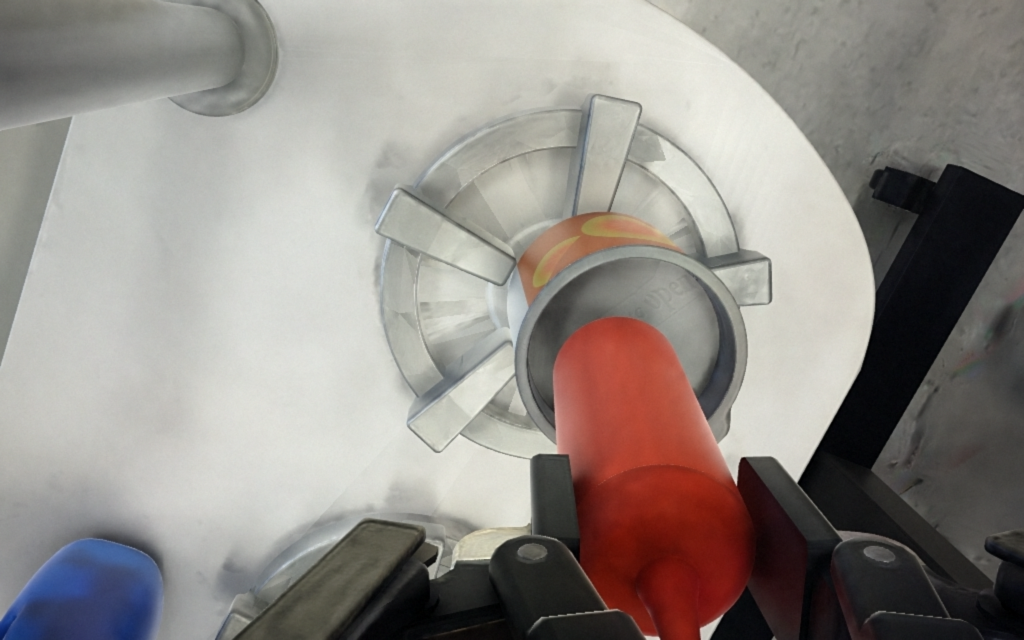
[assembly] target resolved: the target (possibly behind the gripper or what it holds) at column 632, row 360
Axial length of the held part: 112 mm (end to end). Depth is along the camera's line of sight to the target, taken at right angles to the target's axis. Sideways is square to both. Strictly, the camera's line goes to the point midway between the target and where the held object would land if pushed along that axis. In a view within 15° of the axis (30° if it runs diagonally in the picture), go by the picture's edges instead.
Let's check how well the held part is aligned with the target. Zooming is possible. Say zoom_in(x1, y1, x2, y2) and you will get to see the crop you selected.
zoom_in(380, 40, 970, 630)
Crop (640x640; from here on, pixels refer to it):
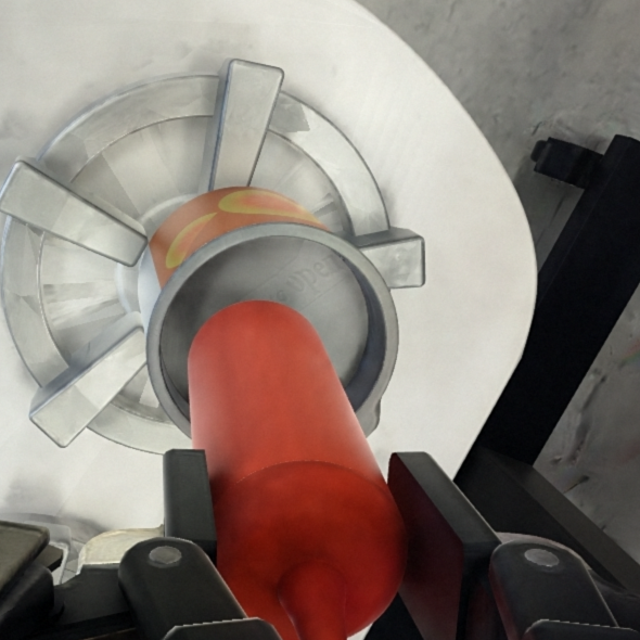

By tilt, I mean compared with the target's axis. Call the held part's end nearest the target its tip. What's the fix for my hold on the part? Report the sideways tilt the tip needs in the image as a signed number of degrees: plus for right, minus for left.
-6°

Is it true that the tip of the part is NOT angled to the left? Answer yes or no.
yes

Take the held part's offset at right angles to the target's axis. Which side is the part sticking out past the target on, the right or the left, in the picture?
left

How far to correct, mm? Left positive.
-5.8 mm
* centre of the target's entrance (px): (273, 347)
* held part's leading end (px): (255, 362)
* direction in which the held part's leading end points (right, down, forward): [0.02, -0.32, 0.95]
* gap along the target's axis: 6.3 mm
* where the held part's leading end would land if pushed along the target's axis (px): (250, 353)
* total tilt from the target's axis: 6°
